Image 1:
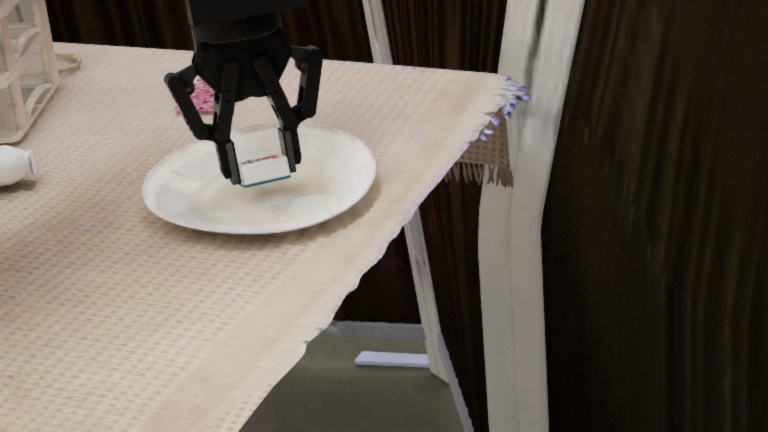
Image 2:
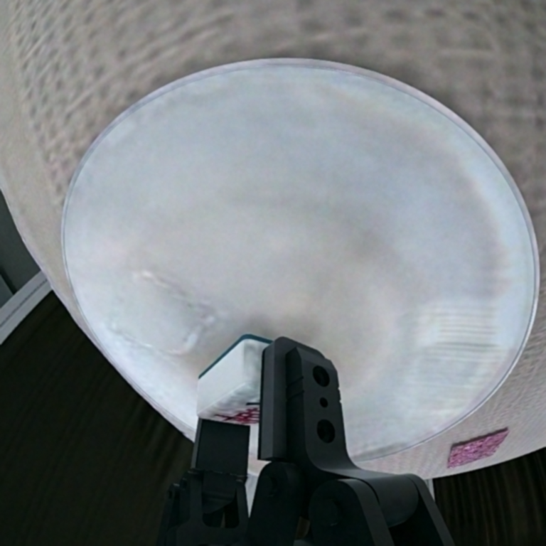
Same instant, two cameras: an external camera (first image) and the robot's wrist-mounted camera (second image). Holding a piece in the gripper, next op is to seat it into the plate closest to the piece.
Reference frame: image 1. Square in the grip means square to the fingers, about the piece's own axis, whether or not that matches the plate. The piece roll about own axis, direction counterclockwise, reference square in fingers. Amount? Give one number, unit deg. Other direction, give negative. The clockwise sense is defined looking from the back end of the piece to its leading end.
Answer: 0
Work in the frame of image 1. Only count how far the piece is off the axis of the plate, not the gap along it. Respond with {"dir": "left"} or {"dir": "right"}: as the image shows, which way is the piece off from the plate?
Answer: {"dir": "right"}
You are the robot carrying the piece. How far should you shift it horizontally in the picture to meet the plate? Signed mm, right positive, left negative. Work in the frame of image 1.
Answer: -2 mm
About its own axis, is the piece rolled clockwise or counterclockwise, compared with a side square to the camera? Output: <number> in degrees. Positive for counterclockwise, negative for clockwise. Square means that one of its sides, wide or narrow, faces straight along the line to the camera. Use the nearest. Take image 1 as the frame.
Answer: 9
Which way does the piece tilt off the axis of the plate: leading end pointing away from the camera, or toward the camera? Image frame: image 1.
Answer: Toward
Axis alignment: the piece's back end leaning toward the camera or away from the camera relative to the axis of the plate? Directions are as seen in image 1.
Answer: Away
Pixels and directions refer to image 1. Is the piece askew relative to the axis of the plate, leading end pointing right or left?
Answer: Right
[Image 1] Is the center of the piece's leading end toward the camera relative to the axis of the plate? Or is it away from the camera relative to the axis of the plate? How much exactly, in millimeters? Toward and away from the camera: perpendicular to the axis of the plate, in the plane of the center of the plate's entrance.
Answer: 0 mm
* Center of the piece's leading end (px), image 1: [264, 181]
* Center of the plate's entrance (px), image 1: [262, 186]
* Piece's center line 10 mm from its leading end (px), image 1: [261, 169]
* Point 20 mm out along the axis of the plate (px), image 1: [260, 165]
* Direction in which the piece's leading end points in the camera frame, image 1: [0.19, 0.97, 0.17]
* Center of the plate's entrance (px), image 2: [261, 355]
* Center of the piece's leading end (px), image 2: [255, 366]
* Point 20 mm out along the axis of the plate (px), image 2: [250, 397]
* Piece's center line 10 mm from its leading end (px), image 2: [256, 389]
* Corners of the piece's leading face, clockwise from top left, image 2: [196, 376], [246, 329], [322, 352], [261, 390]
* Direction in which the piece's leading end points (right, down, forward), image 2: [-0.07, -0.69, 0.72]
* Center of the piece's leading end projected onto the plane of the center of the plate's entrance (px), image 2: [258, 356]
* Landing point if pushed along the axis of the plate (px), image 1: [264, 186]
